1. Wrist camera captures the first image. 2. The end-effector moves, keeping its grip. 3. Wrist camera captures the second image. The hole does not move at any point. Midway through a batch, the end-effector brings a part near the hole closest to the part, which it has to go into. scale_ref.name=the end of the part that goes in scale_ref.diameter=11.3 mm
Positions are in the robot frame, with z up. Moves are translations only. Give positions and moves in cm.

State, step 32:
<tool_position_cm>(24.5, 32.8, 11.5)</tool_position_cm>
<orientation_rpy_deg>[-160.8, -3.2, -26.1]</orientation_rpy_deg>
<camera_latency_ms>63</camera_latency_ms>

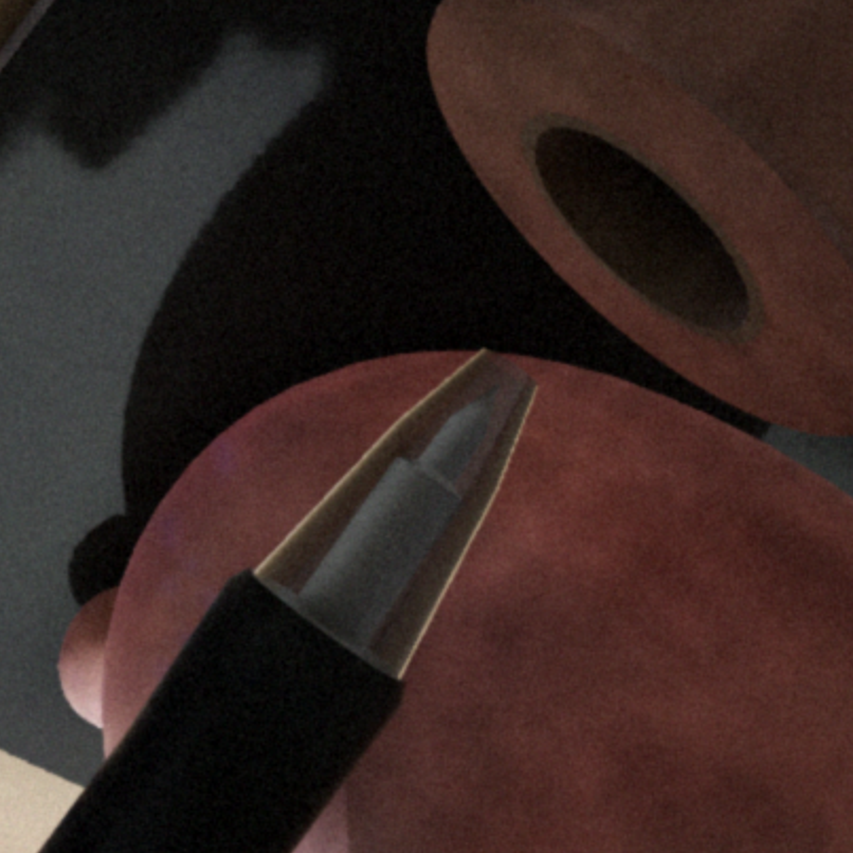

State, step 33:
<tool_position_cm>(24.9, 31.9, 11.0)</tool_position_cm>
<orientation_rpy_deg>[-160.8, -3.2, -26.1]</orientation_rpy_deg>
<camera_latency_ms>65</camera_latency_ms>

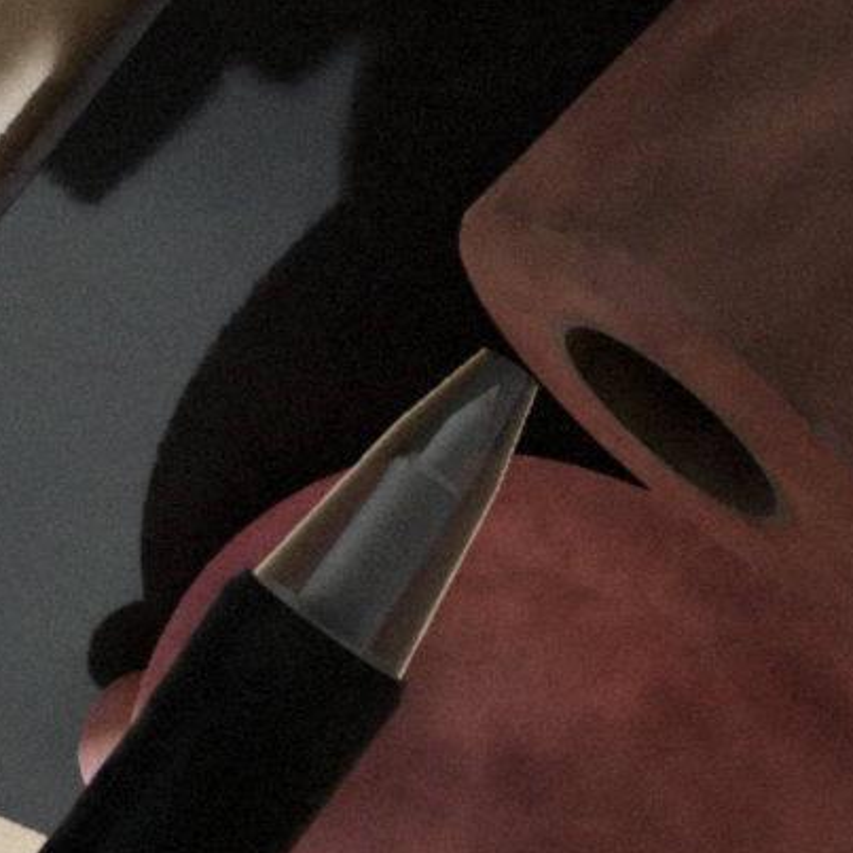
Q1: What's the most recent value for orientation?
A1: [-160.8, -3.2, -26.1]
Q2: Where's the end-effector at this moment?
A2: (24.9, 31.9, 11.0)
